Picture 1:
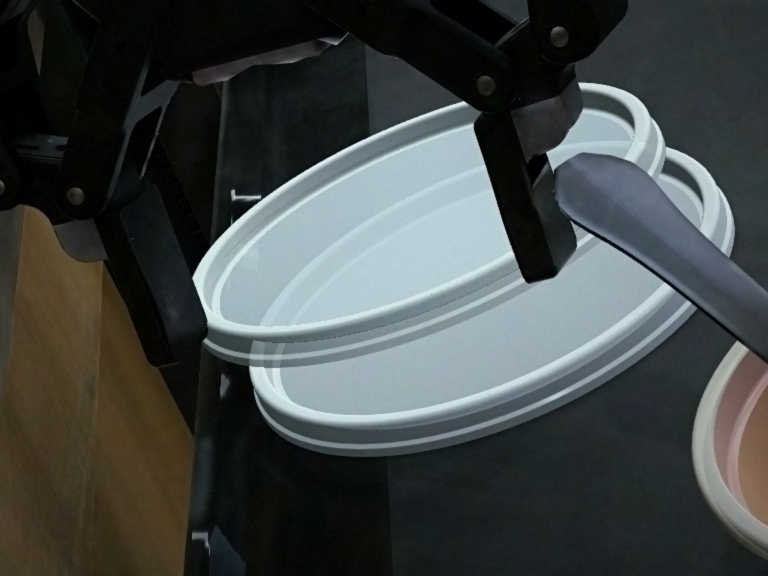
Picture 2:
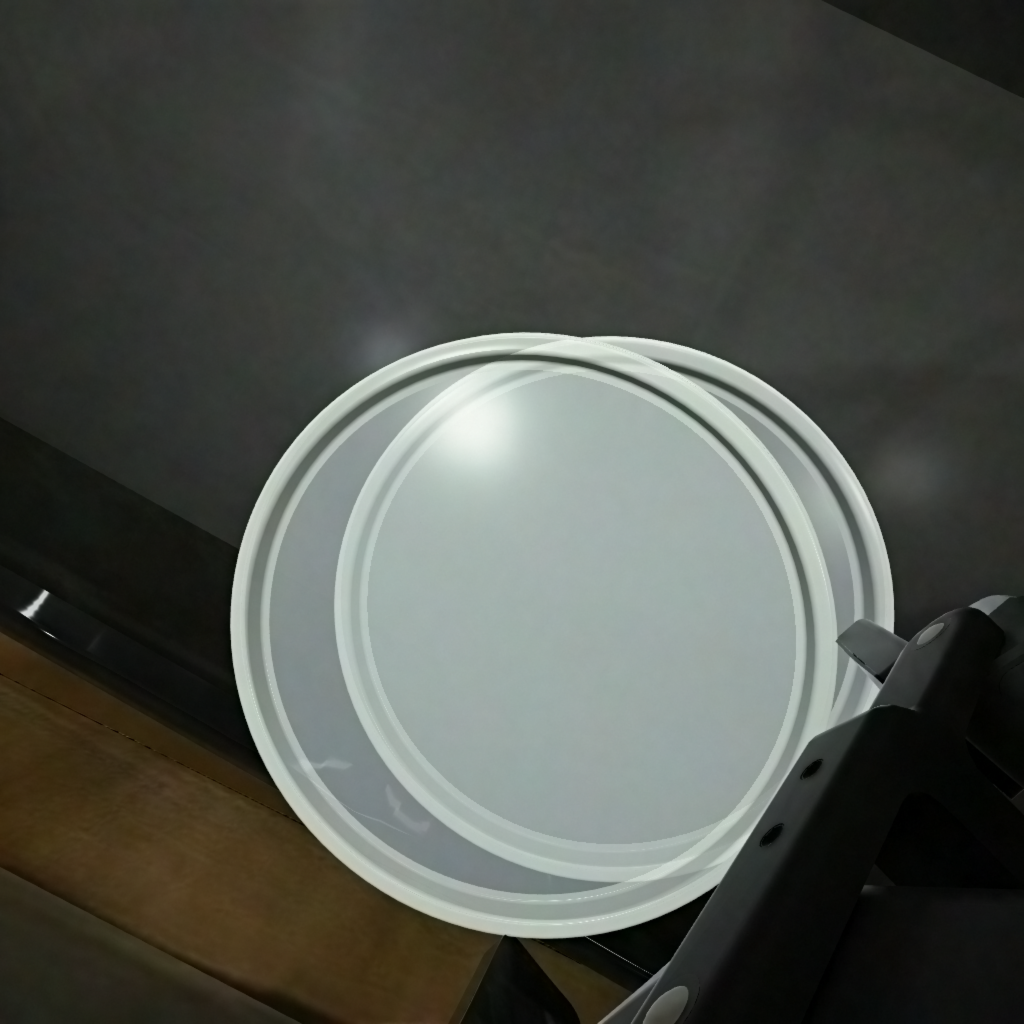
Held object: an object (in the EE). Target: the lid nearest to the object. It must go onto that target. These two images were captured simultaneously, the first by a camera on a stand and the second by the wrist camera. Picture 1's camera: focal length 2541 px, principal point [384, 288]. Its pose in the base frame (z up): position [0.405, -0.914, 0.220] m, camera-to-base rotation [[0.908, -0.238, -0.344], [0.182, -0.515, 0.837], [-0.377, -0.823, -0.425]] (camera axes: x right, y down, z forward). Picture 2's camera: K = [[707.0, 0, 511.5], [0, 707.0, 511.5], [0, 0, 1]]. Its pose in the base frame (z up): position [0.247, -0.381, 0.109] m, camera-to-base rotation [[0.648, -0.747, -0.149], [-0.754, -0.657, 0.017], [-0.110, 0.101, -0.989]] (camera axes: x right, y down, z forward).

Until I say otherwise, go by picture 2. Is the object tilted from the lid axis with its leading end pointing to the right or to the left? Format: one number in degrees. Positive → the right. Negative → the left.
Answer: 3.3
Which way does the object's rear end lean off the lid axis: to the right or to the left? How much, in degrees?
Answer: left, 3.3 degrees
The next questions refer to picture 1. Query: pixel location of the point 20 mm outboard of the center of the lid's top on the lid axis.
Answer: [447, 201]
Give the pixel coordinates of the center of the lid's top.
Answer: [478, 272]
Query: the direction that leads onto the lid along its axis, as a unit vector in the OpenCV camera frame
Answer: [0.38, 0.82, 0.42]
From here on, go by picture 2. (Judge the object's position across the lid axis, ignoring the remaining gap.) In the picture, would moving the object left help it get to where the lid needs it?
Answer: No
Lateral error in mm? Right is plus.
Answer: -17.0 mm
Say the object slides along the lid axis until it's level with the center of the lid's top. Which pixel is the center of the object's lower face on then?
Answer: [522, 624]
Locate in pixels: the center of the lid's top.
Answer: [602, 621]
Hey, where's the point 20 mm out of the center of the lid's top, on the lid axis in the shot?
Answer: [603, 649]
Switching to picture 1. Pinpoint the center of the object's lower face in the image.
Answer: [427, 230]
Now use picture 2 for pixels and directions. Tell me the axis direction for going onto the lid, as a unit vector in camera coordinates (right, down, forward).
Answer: [0.11, -0.10, 0.99]
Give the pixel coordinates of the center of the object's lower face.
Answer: [518, 635]
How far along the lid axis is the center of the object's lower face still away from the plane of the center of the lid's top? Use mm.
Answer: 8.3 mm
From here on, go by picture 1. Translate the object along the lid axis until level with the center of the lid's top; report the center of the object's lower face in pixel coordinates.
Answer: [440, 259]
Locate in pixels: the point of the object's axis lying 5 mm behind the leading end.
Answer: [419, 212]
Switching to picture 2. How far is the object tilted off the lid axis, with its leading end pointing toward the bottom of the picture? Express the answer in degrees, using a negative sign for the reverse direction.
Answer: 1.6
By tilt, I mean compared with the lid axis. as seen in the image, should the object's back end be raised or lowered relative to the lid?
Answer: it should be lowered.
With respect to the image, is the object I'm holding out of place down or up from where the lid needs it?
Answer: down
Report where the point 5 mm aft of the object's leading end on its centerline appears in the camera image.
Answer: [514, 641]
